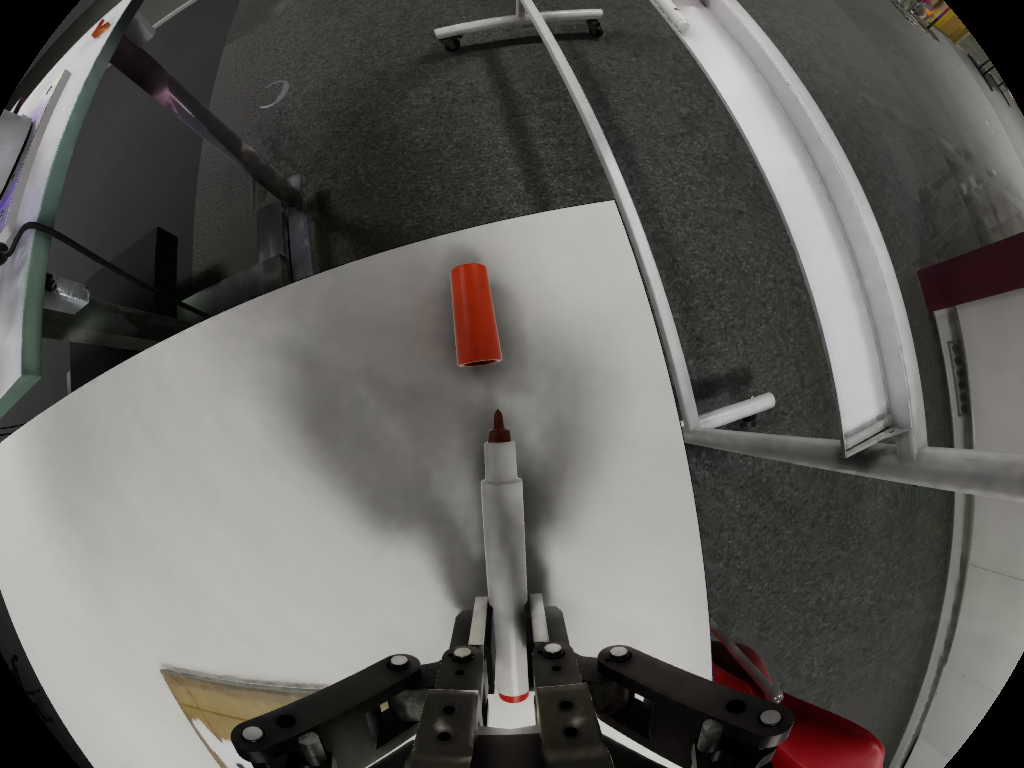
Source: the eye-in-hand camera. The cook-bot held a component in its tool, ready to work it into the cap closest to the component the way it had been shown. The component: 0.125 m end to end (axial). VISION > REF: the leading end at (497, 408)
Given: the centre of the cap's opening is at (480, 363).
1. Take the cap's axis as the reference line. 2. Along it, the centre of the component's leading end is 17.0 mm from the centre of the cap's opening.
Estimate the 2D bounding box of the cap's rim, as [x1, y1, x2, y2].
[463, 360, 496, 366]
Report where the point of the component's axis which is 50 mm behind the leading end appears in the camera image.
(504, 542)
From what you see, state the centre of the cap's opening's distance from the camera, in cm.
14.5 cm
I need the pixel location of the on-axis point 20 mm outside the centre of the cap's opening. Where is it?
(487, 418)
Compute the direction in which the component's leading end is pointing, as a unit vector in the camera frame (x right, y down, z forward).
[-0.05, -1.00, 0.06]
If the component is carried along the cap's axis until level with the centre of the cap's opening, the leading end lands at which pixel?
(491, 361)
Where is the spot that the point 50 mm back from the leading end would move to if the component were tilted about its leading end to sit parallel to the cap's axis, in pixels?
(516, 540)
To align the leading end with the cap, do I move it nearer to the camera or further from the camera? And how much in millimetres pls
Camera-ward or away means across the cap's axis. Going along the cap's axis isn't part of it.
Can't tell exactly from this view: somewhere between 9 mm nearer and 5 mm further. A closer look or another angle would help.
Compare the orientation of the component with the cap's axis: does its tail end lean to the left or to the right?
left
